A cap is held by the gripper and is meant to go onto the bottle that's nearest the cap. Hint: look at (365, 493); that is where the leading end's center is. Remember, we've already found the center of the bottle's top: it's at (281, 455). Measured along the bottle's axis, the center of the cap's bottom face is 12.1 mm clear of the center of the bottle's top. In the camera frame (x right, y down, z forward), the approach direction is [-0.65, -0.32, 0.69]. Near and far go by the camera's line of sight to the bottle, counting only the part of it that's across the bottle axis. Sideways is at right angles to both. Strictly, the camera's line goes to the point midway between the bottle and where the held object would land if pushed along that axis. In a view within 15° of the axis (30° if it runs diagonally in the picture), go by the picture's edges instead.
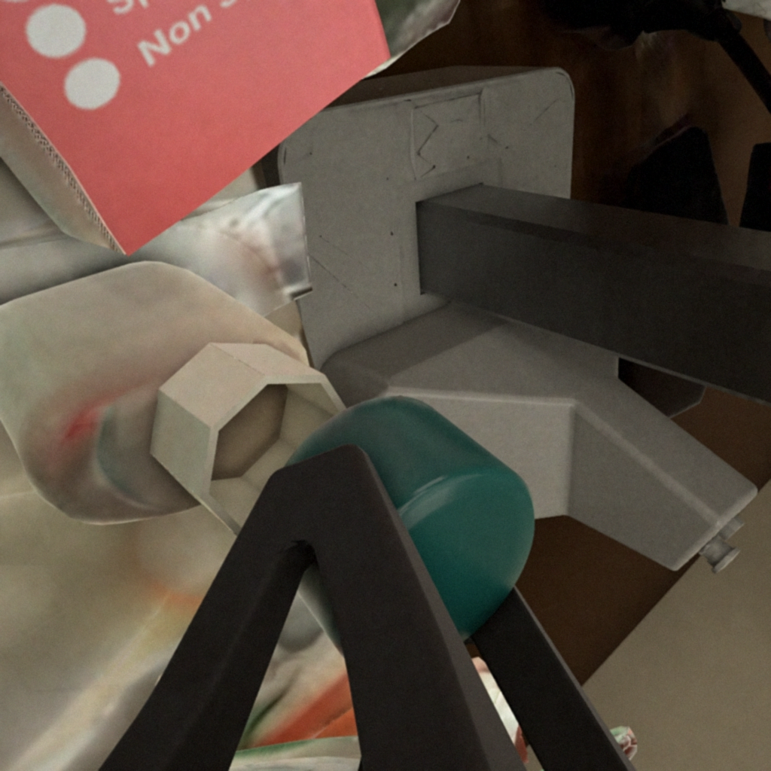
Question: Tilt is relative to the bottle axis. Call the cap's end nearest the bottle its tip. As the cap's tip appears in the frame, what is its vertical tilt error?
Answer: Tip tilted up

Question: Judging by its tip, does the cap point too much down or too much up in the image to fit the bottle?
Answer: up

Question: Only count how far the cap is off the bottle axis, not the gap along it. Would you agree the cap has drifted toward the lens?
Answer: No

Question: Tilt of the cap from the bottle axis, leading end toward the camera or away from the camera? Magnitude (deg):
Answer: Away, 1°

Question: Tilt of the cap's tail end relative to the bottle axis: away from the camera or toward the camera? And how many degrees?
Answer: Toward, 1°
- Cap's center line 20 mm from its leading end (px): (438, 569)
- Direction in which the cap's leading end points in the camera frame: [-0.54, -0.44, 0.72]
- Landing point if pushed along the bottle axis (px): (321, 464)
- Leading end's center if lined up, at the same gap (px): (324, 485)
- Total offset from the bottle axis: 9.2 mm
